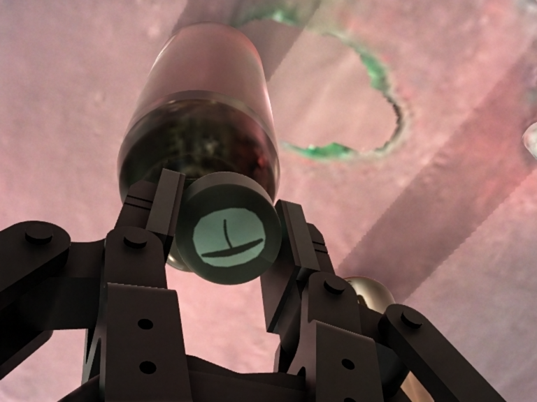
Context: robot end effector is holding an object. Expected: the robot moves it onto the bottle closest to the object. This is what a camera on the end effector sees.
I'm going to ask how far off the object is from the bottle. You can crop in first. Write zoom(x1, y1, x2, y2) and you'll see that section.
zoom(50, 40, 320, 310)
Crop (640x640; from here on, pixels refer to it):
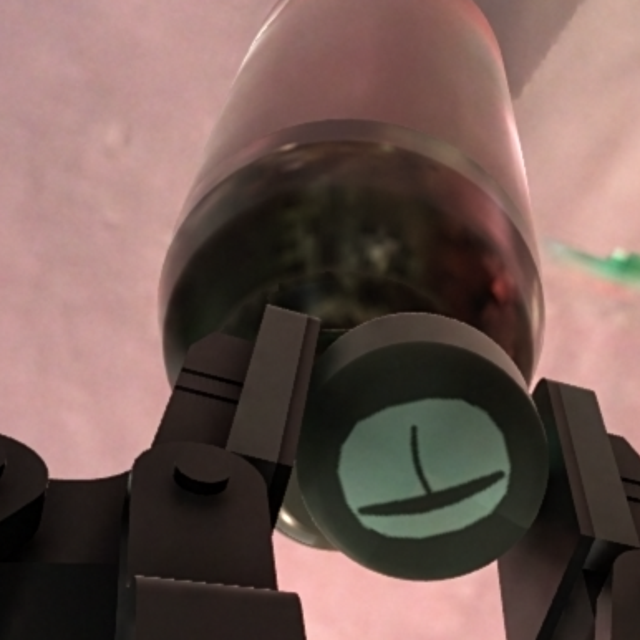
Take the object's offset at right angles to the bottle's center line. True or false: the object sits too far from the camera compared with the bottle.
False
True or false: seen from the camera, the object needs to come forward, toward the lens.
False
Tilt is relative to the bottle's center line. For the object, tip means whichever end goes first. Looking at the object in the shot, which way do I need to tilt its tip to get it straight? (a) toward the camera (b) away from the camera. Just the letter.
a
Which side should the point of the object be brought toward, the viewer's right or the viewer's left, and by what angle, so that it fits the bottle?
The viewer's right, 3°
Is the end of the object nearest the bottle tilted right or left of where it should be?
left
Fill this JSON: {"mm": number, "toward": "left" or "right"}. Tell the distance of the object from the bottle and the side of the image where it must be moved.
{"mm": 9.4, "toward": "left"}
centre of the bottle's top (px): x=335, y=490
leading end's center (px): x=416, y=424
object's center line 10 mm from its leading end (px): x=420, y=453
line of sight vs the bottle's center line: 34°
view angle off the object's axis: 20°
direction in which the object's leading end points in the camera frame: [-0.13, -0.31, 0.94]
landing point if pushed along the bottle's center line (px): x=417, y=399
